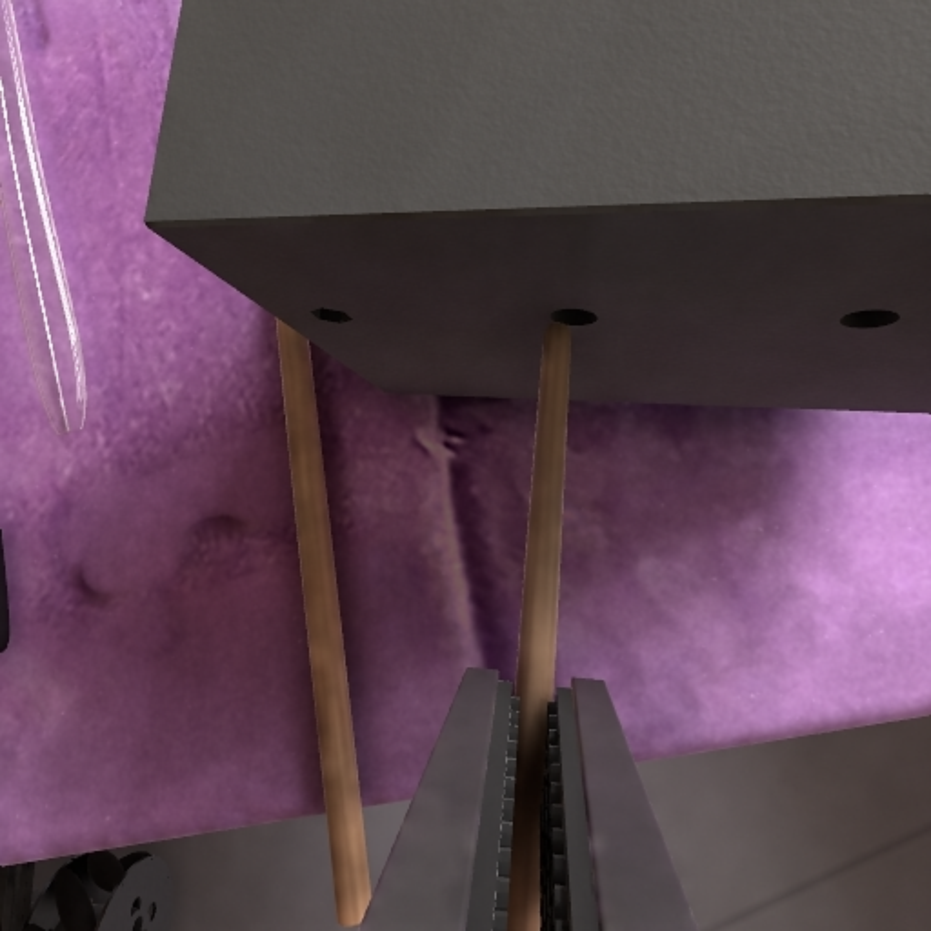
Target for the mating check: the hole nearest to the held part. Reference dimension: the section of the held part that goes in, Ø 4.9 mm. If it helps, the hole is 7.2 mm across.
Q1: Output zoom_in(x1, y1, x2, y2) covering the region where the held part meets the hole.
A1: zoom_in(400, 210, 680, 490)
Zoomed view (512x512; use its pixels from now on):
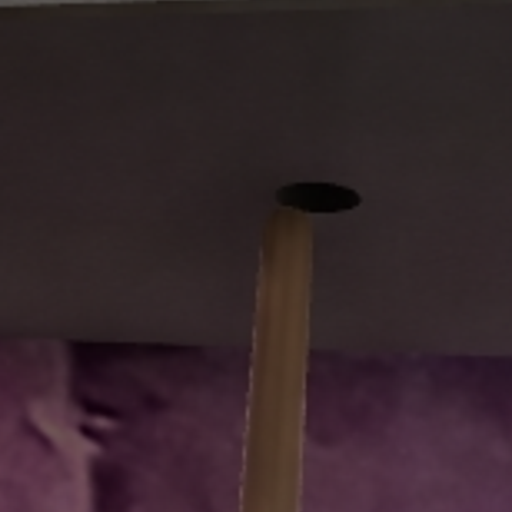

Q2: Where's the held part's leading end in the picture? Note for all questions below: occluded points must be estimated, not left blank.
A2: (289, 210)

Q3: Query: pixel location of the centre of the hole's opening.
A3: (317, 198)

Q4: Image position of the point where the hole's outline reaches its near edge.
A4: (318, 182)

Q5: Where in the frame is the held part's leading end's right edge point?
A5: (313, 211)

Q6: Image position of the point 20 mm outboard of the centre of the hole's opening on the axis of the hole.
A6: (296, 435)

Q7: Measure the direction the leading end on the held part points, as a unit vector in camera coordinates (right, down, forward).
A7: [0.08, -0.99, 0.13]

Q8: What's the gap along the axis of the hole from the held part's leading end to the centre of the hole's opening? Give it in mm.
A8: 1.9 mm

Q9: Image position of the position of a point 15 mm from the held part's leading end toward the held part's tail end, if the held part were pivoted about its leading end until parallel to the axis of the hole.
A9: (273, 390)

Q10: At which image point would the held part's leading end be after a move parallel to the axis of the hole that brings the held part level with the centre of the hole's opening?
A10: (291, 188)

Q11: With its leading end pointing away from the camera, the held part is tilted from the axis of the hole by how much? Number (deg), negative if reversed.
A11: 0

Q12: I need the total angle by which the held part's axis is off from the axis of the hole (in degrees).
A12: 1°
